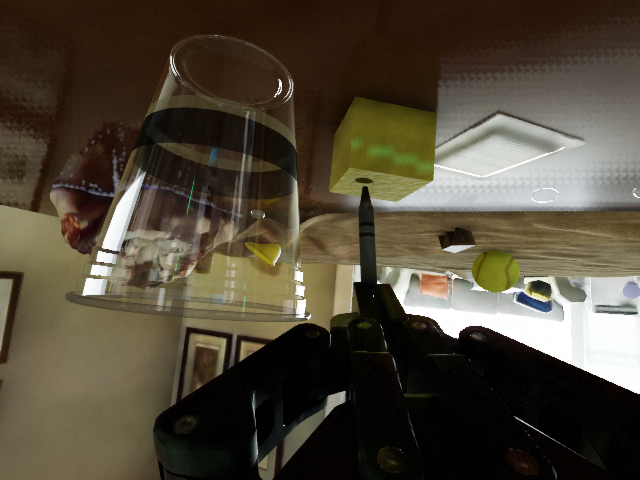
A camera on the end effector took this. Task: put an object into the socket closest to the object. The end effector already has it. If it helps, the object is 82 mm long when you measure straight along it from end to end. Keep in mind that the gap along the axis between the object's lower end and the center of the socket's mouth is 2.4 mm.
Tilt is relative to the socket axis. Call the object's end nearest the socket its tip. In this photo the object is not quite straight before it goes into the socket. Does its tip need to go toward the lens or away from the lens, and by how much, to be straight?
Toward the lens, 8°
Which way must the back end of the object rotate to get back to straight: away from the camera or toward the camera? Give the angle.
Away from the camera, 8°
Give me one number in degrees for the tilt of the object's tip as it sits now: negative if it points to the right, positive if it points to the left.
+6°
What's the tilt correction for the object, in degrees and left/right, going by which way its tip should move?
6° right
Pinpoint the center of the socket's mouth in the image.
[364, 180]
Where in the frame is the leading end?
[365, 186]
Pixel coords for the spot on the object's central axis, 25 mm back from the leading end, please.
[366, 230]
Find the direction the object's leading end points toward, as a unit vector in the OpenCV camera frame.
[0.00, -0.95, 0.30]
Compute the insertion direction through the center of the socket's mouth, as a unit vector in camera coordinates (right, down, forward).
[0.10, -0.98, 0.15]
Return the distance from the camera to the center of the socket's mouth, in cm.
19.4 cm
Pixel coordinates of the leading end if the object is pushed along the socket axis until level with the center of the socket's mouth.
[365, 181]
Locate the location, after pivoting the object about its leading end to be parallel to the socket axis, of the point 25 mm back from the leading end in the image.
[361, 231]
